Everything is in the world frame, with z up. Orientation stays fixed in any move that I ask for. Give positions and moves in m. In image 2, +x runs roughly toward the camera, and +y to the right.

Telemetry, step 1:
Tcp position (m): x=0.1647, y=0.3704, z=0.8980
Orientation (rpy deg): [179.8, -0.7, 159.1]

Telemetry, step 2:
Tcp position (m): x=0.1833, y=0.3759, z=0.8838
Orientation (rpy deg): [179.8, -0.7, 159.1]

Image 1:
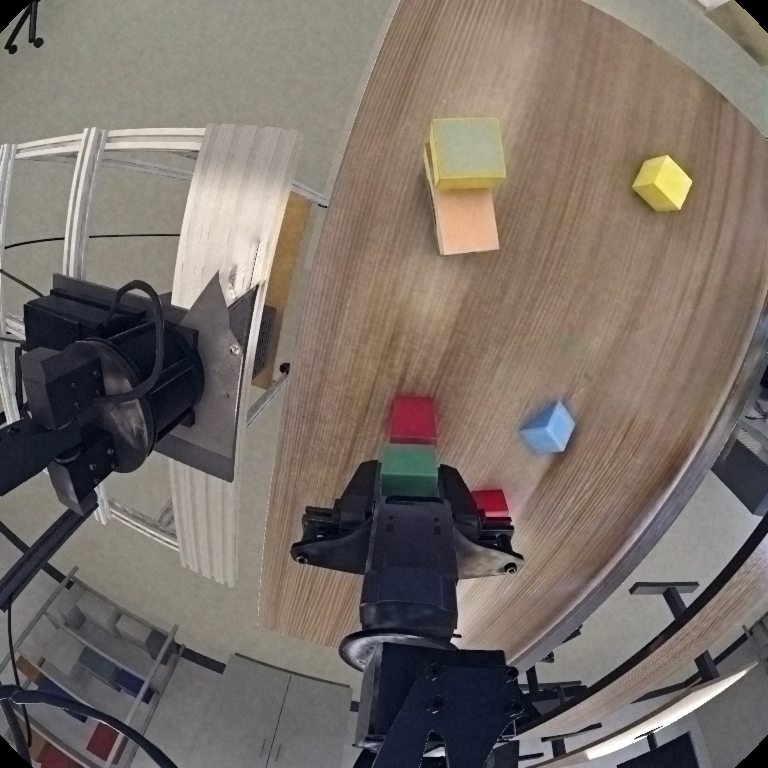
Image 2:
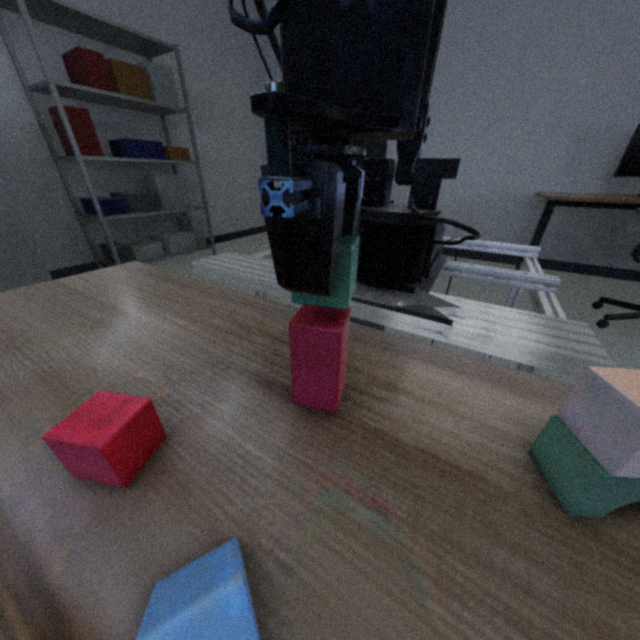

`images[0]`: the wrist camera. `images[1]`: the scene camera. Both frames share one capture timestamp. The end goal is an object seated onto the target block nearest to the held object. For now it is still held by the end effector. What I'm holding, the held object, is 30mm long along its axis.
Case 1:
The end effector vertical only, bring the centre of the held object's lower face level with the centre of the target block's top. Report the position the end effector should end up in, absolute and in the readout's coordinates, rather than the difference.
x=0.1833, y=0.3759, z=0.8729
